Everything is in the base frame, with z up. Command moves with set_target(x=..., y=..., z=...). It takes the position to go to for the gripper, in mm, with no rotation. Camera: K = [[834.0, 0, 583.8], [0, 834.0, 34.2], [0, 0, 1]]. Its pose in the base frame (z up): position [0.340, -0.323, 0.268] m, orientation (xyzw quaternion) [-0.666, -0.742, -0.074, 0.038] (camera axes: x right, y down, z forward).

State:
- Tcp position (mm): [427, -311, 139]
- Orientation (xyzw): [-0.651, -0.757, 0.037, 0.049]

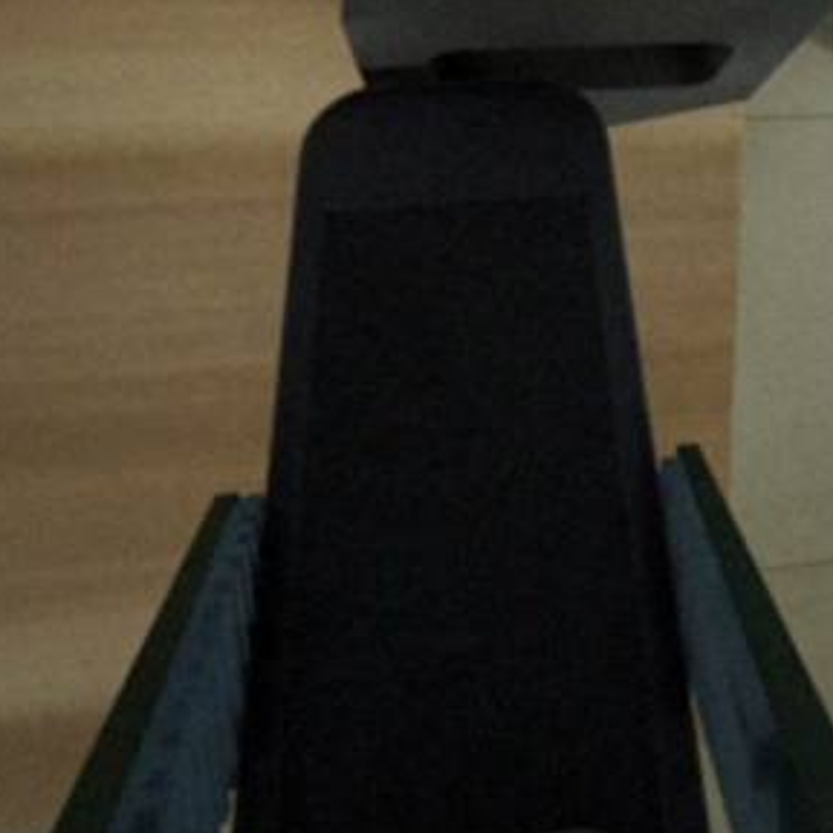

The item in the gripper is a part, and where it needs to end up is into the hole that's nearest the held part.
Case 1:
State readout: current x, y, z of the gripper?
[427, -311, 139]
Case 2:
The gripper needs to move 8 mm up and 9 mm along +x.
set_target(x=436, y=-311, z=147)
